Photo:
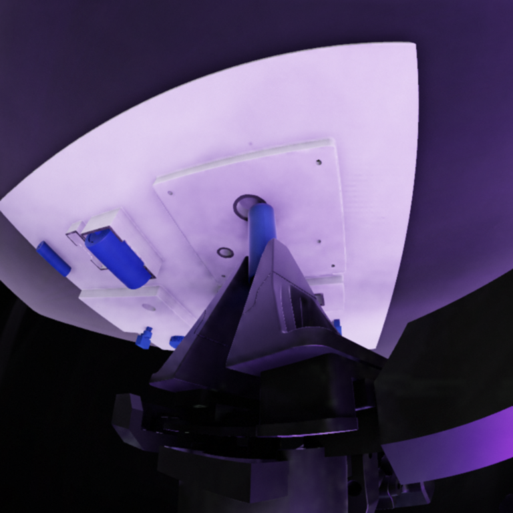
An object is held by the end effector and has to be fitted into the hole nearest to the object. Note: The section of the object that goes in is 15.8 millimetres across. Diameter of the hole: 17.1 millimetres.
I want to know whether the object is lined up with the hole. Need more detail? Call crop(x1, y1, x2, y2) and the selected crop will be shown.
crop(200, 180, 300, 280)
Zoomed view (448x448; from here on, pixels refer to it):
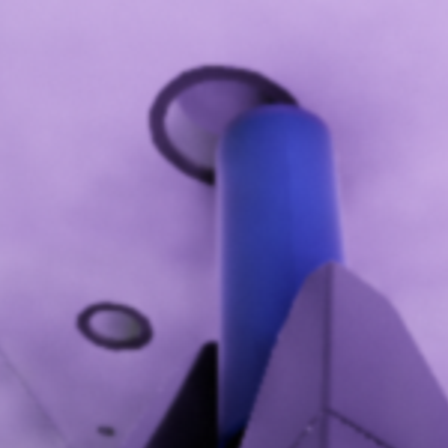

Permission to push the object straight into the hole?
Not yet. Tilt the object's back end 7 deg left, pivoting on its leading end. Move the object 6.9 mm left and 1.1 mm away from the camera. Then push it straight in.

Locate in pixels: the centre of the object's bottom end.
(275, 146)

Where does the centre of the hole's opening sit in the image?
(227, 129)

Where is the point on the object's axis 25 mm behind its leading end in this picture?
(284, 285)

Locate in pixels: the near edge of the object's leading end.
(283, 101)

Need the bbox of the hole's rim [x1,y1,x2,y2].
[165, 80, 289, 175]

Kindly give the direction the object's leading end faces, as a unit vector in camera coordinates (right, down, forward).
[-0.03, -0.78, 0.63]

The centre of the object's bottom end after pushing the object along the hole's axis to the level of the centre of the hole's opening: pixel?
(277, 131)

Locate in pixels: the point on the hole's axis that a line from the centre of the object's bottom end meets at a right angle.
(224, 144)
